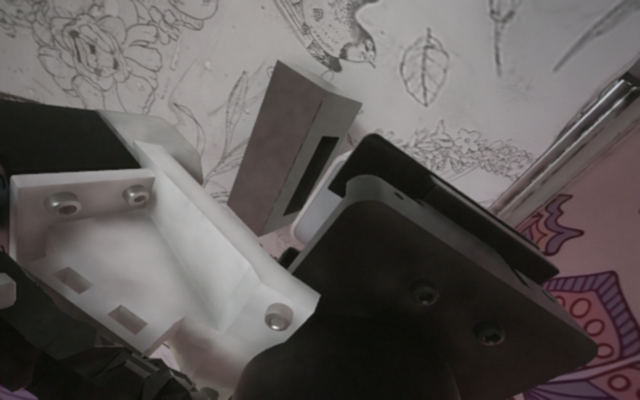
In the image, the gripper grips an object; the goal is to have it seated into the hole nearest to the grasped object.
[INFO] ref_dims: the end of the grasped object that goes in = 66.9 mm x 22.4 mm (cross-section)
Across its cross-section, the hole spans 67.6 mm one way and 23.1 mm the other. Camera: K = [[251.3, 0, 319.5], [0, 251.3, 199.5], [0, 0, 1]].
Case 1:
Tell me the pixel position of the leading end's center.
[317, 191]
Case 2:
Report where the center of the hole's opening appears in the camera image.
[310, 178]
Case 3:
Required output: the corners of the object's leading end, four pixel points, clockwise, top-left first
[337, 153], [348, 149], [302, 218], [287, 231]
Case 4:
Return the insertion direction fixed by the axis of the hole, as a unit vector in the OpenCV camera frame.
[-0.72, -0.61, 0.34]
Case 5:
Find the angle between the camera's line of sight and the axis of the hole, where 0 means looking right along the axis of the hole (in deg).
65°
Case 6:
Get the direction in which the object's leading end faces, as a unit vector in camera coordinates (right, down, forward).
[-0.78, -0.61, 0.12]
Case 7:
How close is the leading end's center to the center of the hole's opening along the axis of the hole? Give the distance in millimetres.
18.0 mm
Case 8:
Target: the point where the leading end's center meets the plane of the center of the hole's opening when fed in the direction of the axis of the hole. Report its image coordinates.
[297, 174]
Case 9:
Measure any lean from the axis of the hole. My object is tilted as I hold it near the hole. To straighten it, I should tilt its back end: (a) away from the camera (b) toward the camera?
b
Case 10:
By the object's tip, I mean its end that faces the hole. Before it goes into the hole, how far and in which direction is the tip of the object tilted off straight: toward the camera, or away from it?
13° toward the camera
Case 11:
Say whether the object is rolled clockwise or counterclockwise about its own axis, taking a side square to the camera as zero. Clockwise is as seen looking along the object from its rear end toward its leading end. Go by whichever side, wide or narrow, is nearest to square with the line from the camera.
Counterclockwise
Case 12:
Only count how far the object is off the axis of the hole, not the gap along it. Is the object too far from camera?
No
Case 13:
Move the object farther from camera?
Yes
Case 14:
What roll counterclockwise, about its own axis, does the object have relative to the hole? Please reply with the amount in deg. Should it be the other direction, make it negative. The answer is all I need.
-1
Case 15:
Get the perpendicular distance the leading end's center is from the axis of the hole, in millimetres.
18.9 mm
